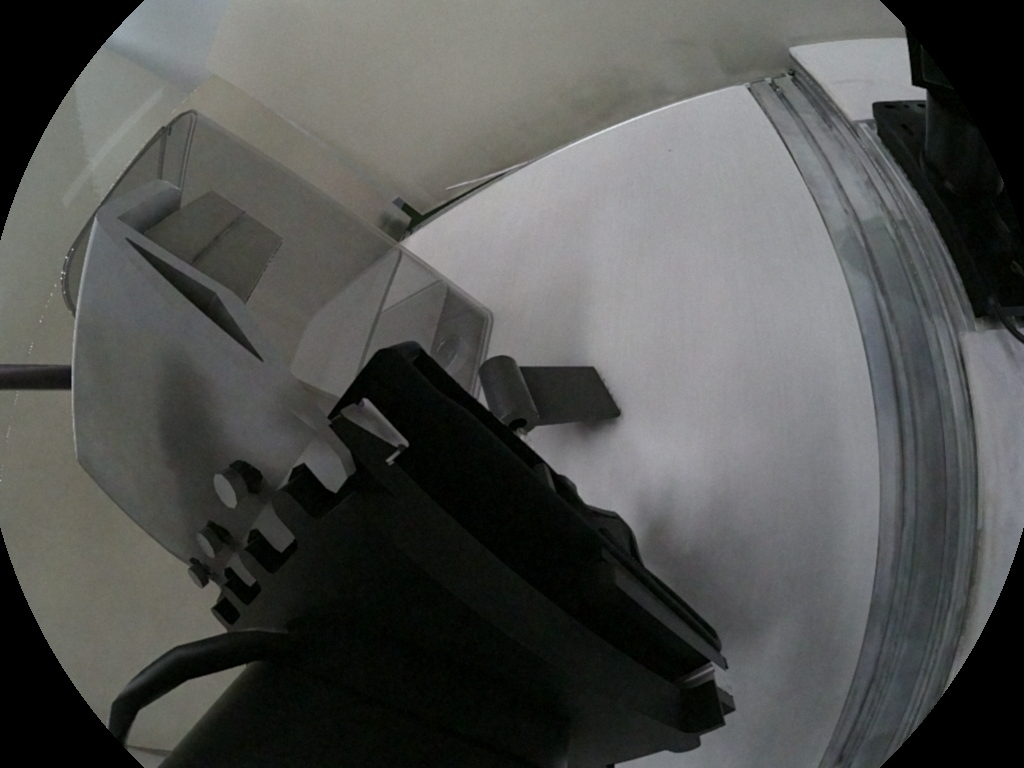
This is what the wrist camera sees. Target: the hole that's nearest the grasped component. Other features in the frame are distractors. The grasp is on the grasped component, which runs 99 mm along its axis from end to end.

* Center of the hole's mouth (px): (517, 424)
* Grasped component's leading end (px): (519, 428)
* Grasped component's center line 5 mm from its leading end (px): (522, 436)
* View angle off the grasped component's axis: 49°
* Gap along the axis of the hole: 8.1 mm
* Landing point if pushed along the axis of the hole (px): (515, 416)
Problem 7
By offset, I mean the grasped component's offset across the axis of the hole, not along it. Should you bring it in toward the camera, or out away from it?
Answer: Out away from it
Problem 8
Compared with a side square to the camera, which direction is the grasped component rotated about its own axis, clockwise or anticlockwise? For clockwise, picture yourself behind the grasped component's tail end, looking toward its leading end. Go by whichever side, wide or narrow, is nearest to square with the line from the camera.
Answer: Clockwise
